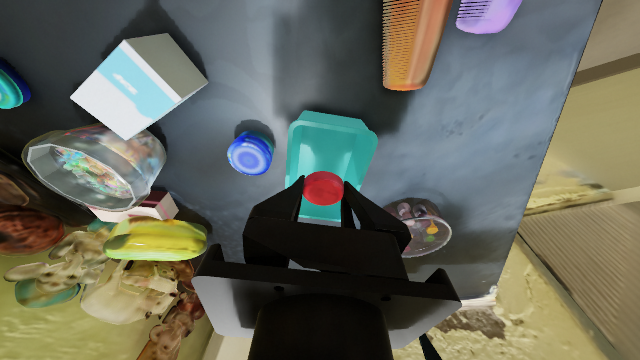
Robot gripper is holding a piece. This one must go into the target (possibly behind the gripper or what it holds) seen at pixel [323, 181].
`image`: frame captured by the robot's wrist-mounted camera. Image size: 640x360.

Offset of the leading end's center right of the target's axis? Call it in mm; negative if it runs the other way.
-0.2

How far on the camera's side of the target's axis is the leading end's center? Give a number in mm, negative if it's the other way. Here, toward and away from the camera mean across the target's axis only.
0.6

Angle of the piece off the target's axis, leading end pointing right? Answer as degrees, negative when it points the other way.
1

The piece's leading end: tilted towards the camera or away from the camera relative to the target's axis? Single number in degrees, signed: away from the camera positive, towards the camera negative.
-6

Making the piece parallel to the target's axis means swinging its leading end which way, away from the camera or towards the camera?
Away

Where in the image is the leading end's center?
(323, 185)

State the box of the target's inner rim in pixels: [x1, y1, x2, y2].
[286, 123, 375, 220]

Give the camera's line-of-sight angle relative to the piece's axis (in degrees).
48

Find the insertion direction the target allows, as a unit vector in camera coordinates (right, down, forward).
[0.03, -0.65, 0.76]

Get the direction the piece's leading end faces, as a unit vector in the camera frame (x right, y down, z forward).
[0.06, -0.73, 0.68]

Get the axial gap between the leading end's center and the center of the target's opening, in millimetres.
5.5

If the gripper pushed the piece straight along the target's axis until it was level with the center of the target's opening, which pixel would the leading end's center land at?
(323, 180)

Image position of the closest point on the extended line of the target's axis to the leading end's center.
(323, 185)

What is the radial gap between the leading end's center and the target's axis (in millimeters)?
0.7
